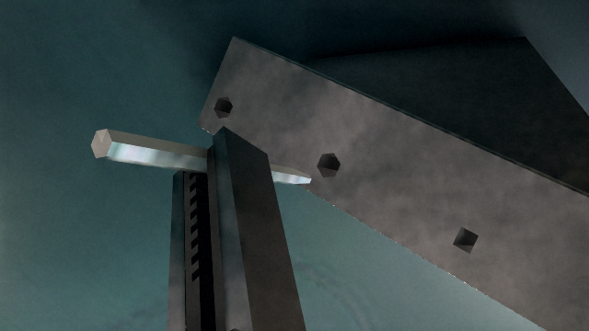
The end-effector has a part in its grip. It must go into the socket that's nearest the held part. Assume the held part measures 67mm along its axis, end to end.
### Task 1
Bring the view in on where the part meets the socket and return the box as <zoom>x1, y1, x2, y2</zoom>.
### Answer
<zoom>260, 130, 360, 230</zoom>
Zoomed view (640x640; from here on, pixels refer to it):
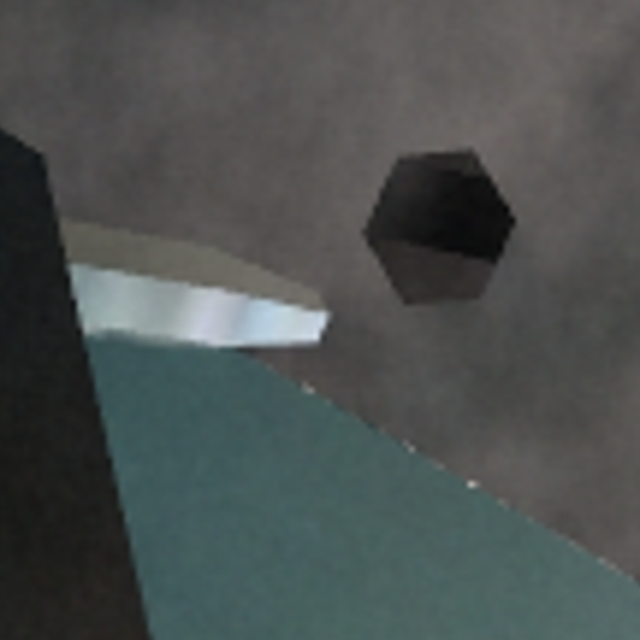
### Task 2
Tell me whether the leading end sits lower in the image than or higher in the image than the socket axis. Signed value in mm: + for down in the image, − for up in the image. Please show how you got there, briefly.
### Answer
Leading end at (305, 318), socket at (438, 227)
Gap along the axis ≈ 5.7 mm
Pushed straight in, it lands at (382, 332)
Its miss has a component of 114.5 px down in the image
Scale that way ≈ 24.06 px/mm
Offset = 114.5 / 24.06 = 4.8 mm
Answer: 4.8
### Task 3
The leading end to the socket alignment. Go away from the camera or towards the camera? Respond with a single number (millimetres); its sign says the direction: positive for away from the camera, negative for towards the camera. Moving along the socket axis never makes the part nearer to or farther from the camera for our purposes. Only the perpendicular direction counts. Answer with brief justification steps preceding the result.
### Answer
Leading end at (305, 318), socket at (438, 227)
Gap along the axis ≈ 5.7 mm
Pushed straight in, it lands at (382, 332)
Its miss has a component of 33.4 px away from the camera
Scale that way ≈ 20.34 px/mm
Offset = 33.4 / 20.34 = 1.6 mm
Answer: -1.6
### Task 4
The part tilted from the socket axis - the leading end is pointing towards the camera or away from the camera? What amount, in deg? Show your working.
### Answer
Leading end at (305, 318)
10 mm back along its center line: (160, 292)
If it were straight, that would be at (160, 291)
The difference has a component of 0.2 px away from the camera
At about 20.99 px/mm, that's 0.2 / 20.99 = 0.0 mm
Its back end leans asin(0.0 / 10) = 0° that way
Answer: 0°
